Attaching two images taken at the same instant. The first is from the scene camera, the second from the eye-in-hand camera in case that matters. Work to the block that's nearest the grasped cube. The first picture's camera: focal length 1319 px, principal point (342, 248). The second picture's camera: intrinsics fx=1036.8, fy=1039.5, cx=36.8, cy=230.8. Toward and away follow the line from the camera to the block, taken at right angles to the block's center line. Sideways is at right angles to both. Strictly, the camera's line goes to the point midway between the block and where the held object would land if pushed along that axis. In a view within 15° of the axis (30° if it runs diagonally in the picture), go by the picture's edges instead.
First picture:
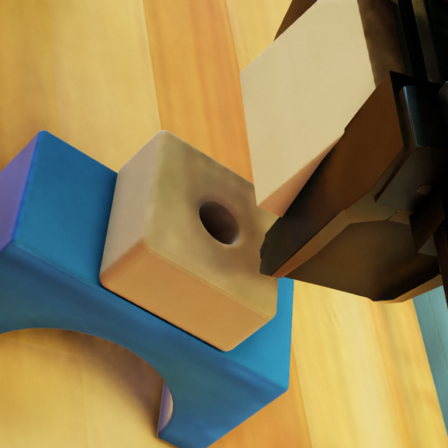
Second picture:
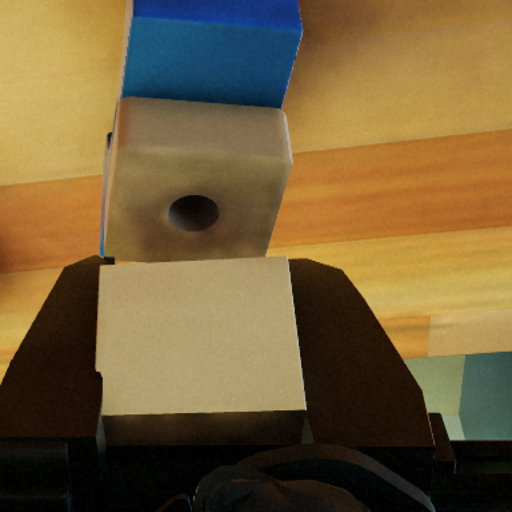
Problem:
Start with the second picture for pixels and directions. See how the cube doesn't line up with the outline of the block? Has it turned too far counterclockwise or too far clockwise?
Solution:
counterclockwise
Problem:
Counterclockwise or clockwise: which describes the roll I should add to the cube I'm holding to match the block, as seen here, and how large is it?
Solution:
Clockwise, 11°.
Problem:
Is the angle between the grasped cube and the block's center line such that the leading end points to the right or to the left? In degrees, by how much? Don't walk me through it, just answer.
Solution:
0 deg
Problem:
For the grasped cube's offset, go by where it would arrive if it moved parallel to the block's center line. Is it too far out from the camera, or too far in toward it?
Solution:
Too far out from the camera, 4.3 mm.
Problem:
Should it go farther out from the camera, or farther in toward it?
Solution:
Farther in toward the camera, 4.3 mm.
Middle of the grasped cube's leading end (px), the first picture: (311, 167)
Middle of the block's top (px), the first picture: (219, 220)
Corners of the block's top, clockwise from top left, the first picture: (161, 122), (285, 200), (279, 320), (142, 242)
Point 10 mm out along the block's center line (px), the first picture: (254, 189)
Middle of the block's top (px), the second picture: (193, 213)
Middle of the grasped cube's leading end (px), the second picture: (196, 317)
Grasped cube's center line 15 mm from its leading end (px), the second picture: (199, 391)
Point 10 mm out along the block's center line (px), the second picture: (195, 255)
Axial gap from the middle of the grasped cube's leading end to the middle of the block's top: 20.3 mm
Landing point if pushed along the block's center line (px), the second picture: (192, 230)
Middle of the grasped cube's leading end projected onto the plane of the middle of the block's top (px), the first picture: (238, 229)
